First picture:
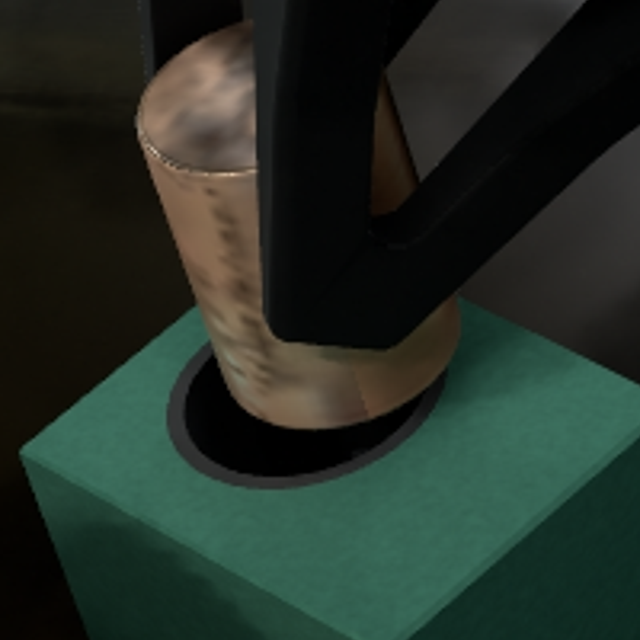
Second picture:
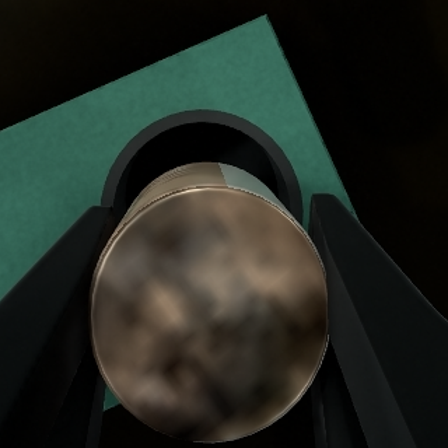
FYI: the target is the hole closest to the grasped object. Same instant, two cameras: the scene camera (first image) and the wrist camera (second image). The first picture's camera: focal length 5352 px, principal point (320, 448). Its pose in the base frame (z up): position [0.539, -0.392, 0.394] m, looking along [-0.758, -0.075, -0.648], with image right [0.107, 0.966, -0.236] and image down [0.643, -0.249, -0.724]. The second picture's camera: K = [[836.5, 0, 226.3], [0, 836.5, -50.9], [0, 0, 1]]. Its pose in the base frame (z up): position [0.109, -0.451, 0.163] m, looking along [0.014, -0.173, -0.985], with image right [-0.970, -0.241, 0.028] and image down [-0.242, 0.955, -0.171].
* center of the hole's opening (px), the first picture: (306, 389)
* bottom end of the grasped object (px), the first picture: (344, 349)
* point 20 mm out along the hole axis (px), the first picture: (260, 247)
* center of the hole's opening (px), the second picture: (201, 212)
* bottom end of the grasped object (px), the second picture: (206, 252)
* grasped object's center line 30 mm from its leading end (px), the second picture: (209, 298)
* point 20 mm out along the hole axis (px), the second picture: (201, 234)
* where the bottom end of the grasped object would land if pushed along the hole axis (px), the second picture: (206, 249)
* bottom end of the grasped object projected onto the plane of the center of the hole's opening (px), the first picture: (349, 366)
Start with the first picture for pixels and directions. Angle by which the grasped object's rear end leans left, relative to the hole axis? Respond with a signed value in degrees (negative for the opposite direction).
1
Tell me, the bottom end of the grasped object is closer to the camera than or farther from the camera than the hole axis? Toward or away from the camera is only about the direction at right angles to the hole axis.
farther
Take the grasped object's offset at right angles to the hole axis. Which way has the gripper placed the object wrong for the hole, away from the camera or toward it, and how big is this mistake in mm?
Away from the camera, 1.5 mm.
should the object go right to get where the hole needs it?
no
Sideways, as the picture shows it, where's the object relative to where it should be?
Too far right
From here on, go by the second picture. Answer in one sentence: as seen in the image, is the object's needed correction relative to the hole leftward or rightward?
Its needed correction is leftward.
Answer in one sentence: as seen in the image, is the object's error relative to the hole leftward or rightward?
Its error is rightward.
